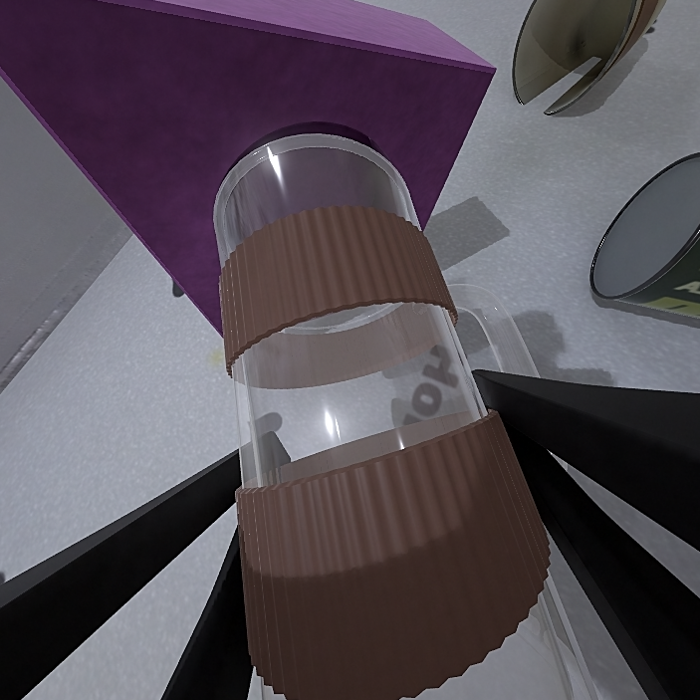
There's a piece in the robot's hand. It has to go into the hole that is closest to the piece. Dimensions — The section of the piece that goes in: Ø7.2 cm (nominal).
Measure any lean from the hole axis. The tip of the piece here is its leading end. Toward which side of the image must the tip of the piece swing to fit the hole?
Left
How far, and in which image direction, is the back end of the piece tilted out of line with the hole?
11° to the left
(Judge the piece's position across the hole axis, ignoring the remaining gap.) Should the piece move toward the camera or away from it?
away
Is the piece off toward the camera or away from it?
toward
